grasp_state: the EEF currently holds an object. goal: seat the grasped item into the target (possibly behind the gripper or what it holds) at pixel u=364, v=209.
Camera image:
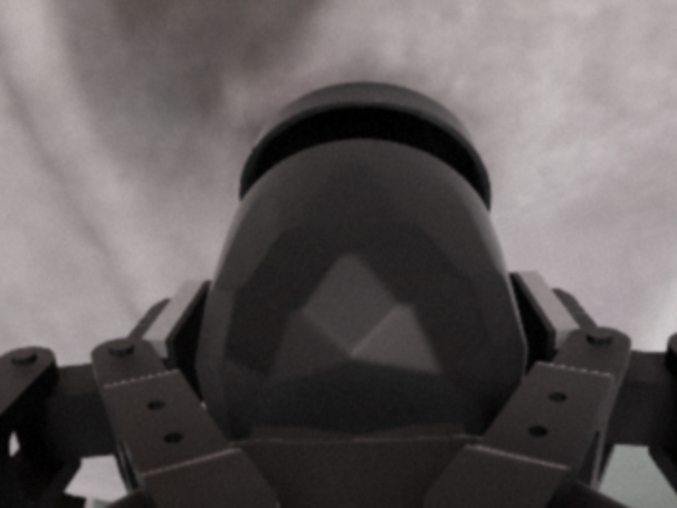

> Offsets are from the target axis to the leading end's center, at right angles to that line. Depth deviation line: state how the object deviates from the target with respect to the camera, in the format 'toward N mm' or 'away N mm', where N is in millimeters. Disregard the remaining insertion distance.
toward 9.0 mm
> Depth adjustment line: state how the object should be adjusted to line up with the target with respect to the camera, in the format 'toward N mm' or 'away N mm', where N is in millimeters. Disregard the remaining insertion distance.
away 9.0 mm
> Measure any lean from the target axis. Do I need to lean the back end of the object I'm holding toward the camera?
No.
